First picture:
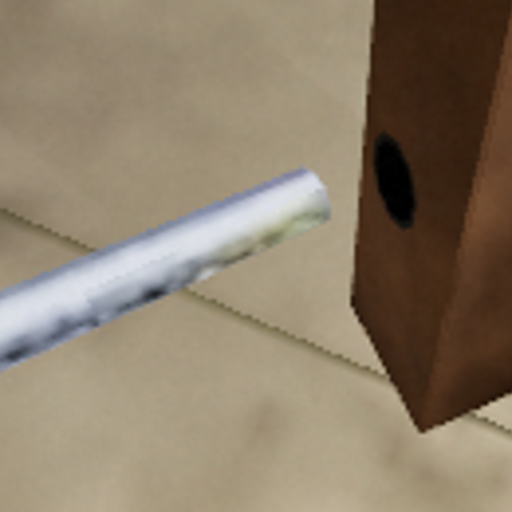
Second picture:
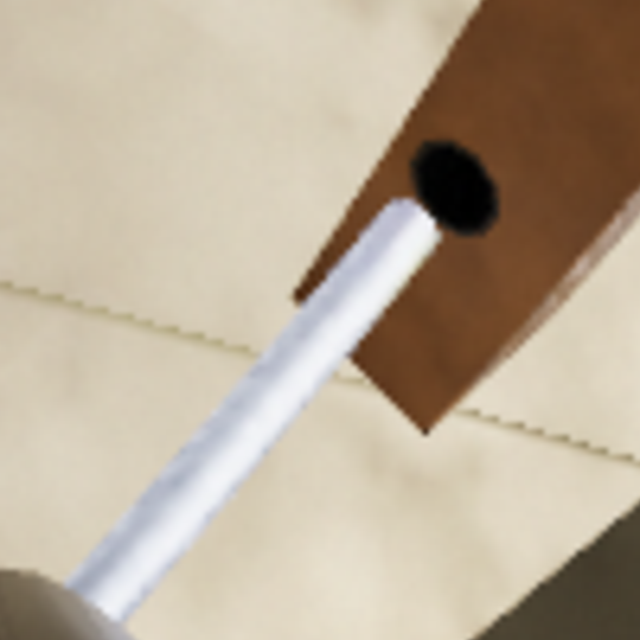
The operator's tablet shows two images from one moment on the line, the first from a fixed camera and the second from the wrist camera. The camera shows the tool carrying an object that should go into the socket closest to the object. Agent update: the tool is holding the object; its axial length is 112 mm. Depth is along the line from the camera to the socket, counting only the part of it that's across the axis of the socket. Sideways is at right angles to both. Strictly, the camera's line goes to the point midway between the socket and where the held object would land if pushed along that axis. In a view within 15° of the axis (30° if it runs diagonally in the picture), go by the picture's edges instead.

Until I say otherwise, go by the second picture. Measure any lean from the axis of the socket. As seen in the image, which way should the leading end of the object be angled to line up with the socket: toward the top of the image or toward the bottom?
bottom
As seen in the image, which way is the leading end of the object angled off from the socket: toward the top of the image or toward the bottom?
top
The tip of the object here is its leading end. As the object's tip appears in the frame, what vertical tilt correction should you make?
Tip tilted down
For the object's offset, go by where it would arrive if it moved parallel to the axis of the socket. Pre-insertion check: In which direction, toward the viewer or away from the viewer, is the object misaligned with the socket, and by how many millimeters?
Toward the viewer, 1.5 mm
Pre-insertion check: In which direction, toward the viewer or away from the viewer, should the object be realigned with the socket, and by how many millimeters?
Away from the viewer, 1.5 mm
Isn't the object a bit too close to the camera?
Yes
